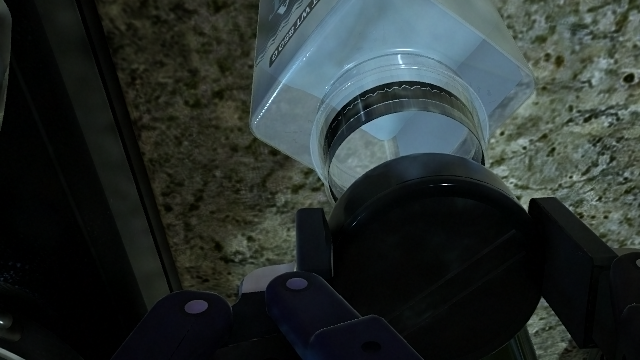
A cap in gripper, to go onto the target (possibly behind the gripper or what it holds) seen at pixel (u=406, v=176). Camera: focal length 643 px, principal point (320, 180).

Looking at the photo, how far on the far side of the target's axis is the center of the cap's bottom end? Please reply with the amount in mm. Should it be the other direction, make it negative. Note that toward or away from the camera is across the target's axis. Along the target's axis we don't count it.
6.0
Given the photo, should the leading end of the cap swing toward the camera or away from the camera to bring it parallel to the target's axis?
Toward
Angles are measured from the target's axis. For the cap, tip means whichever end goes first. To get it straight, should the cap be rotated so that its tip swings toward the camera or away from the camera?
Toward the camera
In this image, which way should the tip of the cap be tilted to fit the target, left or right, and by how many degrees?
Right, 4 degrees
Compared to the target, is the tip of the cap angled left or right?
Left.
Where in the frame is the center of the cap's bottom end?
(422, 245)
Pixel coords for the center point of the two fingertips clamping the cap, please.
(424, 232)
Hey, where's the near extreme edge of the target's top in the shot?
(391, 108)
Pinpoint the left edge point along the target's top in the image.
(325, 194)
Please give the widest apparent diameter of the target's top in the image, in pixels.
168 px
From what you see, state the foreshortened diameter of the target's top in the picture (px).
127 px
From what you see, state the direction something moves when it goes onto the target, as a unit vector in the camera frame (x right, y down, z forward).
[-0.04, -0.64, 0.77]
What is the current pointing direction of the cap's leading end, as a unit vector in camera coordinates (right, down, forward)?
[-0.04, -0.39, 0.92]
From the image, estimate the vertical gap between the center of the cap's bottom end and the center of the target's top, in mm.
22.7 mm
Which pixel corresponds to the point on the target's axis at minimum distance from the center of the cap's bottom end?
(418, 230)
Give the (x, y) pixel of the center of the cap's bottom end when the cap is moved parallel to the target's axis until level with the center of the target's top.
(410, 191)
